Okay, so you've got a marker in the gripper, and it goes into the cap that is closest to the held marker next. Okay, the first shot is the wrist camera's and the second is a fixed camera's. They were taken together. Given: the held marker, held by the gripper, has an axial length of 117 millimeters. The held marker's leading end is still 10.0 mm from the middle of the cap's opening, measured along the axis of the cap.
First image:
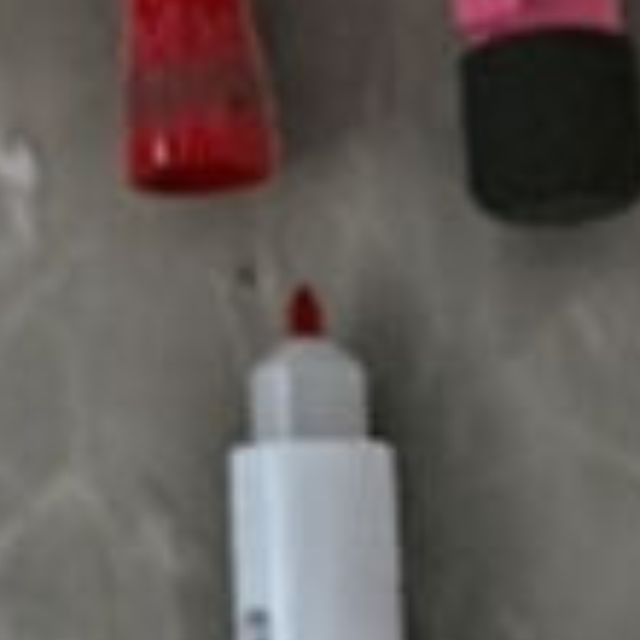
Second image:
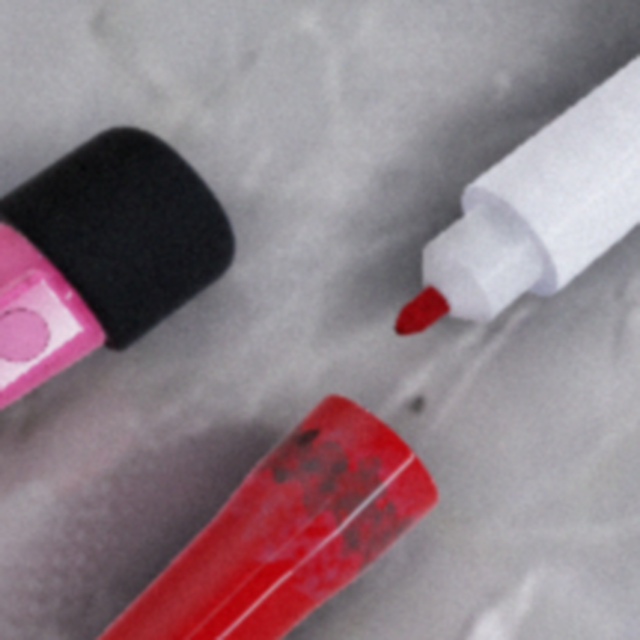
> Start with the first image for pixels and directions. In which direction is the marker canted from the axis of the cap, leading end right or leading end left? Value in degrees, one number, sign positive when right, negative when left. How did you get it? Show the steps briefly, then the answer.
Leading end at [303, 283]
20 mm back along its center line: [313, 506]
If it were straight, that would be at [330, 505]
The difference has a component of 16.5 px left
At about 11.62 px/mm, that's 16.5 / 11.62 = 1.4 mm
Its tail end leans asin(1.4 / 20) = 4° that way, so its leading end points right
Answer: 4
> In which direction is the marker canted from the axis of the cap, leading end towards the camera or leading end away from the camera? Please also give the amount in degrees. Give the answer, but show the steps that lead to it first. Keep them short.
If it were straight, the marker would be seen about 79° from end-on
It's seen about 78° from end-on
Its tail end leans 79 - 78 = 1° towards the camera, so its leading end points away from the camera
Answer: 1 deg away
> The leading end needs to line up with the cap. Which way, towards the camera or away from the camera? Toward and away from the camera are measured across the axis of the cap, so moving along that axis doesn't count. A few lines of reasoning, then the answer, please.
The first image: leading end at [303, 283], cap at [202, 178]
The second image: leading end at [395, 333], cap at [382, 449]
Let g be the gap along the axis, d the offset away from the first image's camera, and s the offset to the right in the first image
s ≈ 8.0 mm
In the first image it looks 10.1 mm out along the axis: 0.97 g + 0.25 d - 0.01 s = 10.1
In the second image it looks 8.6 mm out along the axis: 0.97 g - 0.25 d - 0.08 s = 8.6
Solving: g = 10.0 mm, d = 1.9 mm
Answer: towards
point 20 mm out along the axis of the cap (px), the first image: [224, 399]
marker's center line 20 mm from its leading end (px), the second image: [544, 214]
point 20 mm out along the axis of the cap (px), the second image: [529, 307]
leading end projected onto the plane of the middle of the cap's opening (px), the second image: [319, 403]
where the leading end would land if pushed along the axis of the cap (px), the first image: [291, 175]
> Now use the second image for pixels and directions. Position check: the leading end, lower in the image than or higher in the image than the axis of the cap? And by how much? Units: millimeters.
7.0 mm higher
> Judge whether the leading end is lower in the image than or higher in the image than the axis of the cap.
higher
